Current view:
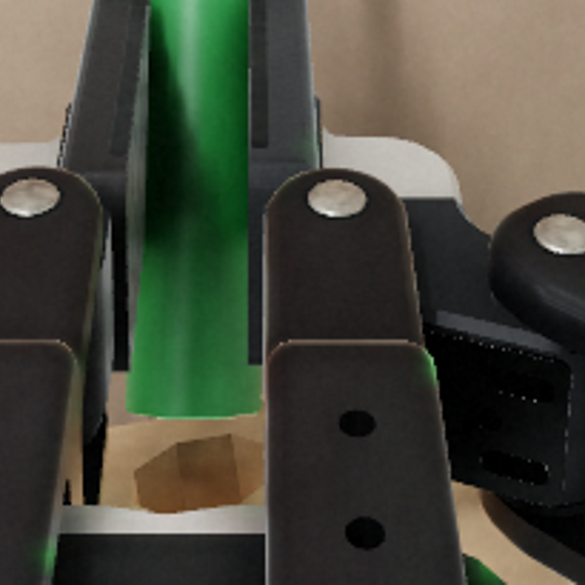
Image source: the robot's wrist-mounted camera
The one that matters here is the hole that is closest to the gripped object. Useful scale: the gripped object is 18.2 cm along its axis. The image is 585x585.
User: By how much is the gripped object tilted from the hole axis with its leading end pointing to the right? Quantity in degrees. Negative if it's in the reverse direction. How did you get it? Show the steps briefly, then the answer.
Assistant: Leading end at (193, 409)
30 mm back along its center line: (198, 112)
If it were straight, that would be at (148, 129)
The difference has a component of 54.3 px to the right
At about 9.39 px/mm, that's 54.3 / 9.39 = 5.8 mm
Its tail end leans asin(5.8 / 30) = 11° that way, so its leading end points to the left
Final answer: -11

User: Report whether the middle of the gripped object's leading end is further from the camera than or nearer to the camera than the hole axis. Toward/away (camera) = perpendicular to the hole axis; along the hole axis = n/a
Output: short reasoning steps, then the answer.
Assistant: Leading end at (193, 409), hole at (202, 474)
Gap along the axis ≈ 9.0 mm
Pushed straight in, it lands at (207, 493)
Its miss has a component of 19.6 px nearer to the camera
Scale that way ≈ 4.91 px/mm
Offset = 19.6 / 4.91 = 4.0 mm
Final answer: Nearer

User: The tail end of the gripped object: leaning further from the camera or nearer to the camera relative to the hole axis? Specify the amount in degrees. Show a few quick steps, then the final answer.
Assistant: If it were straight, the gripped object would be seen about 64° from end-on
It's seen about 82° from end-on
Its tail end leans 82 - 64 = 18° further from the camera, so its leading end points nearer to the camera
Final answer: Further, 18°
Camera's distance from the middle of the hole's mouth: 19.3 cm
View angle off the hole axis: 62°
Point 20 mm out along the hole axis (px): (173, 292)
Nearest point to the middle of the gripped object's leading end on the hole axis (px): (189, 392)
